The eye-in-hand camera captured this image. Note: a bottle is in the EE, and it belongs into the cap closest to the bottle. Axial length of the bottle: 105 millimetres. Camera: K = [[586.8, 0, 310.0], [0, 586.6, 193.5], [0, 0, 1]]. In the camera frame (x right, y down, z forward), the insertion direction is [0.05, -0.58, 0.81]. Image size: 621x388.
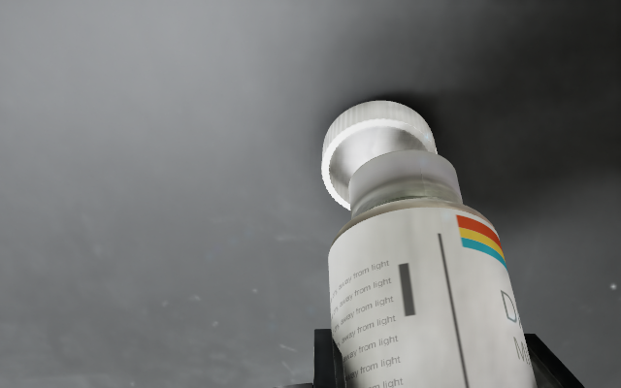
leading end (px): (402, 185)
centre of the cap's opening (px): (379, 170)
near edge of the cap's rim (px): (374, 125)
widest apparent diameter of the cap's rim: 104 px
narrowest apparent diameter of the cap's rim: 85 px
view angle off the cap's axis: 33°
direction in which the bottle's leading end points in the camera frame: [-0.02, -0.80, 0.60]
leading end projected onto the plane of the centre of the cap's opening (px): (400, 167)
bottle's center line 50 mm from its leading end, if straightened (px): (416, 296)
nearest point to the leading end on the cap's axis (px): (381, 188)

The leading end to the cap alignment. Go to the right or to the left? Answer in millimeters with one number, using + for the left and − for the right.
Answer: 7.0

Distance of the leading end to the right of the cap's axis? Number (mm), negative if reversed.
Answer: 7.0

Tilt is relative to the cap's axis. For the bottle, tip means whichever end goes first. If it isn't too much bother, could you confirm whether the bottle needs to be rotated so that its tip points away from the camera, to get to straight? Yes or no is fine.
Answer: Yes

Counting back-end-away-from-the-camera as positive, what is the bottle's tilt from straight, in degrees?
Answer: 18 degrees

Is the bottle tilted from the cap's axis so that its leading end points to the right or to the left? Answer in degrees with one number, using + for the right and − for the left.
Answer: -1

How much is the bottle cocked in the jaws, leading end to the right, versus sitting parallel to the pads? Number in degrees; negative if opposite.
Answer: -2

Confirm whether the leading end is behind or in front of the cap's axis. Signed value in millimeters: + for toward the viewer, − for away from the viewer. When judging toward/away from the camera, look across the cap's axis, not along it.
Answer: 0.3
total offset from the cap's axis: 7.0 mm
